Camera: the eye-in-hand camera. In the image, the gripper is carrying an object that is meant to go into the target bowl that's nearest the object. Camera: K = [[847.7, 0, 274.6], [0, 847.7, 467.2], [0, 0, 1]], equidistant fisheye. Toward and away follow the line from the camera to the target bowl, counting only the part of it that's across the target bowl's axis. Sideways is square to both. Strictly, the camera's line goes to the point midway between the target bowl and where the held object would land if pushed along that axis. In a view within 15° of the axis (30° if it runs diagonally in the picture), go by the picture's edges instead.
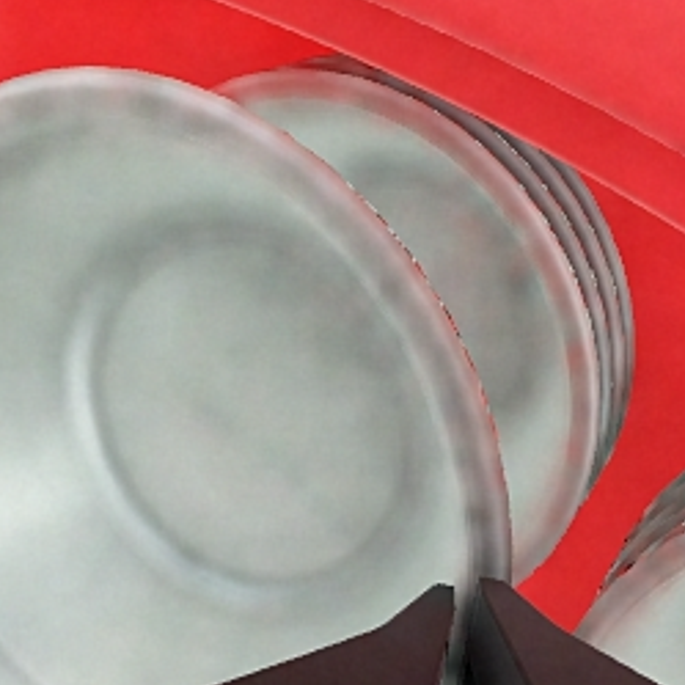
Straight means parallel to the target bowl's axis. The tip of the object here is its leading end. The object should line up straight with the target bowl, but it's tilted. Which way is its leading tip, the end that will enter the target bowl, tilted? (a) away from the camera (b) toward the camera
a
